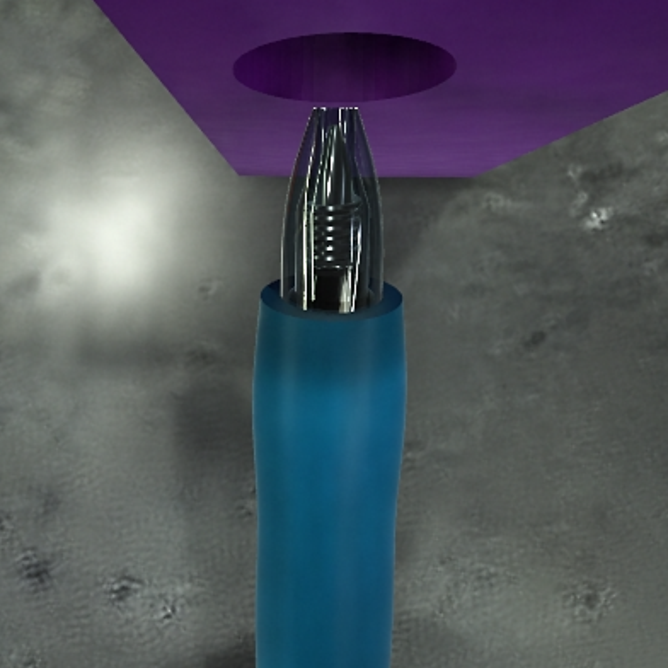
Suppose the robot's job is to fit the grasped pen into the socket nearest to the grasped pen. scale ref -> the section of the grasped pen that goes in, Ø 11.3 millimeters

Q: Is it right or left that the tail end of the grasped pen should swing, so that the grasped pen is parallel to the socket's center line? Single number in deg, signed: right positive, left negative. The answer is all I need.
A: 0.7
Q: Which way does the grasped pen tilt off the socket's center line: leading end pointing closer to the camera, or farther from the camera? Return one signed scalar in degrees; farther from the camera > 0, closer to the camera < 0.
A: -15.7
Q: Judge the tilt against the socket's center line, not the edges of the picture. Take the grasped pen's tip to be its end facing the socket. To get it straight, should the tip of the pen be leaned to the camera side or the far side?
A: Lean it 15.7° to the far side.
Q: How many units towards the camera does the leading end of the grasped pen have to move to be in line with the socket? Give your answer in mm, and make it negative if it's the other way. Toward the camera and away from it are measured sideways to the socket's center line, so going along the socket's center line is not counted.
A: 0
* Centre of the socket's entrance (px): [342, 74]
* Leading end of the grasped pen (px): [335, 108]
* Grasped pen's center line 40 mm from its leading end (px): [325, 611]
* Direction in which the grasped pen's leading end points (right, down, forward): [0.00, -0.96, -0.29]
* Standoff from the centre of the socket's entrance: 2 mm
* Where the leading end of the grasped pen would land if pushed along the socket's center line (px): [335, 74]
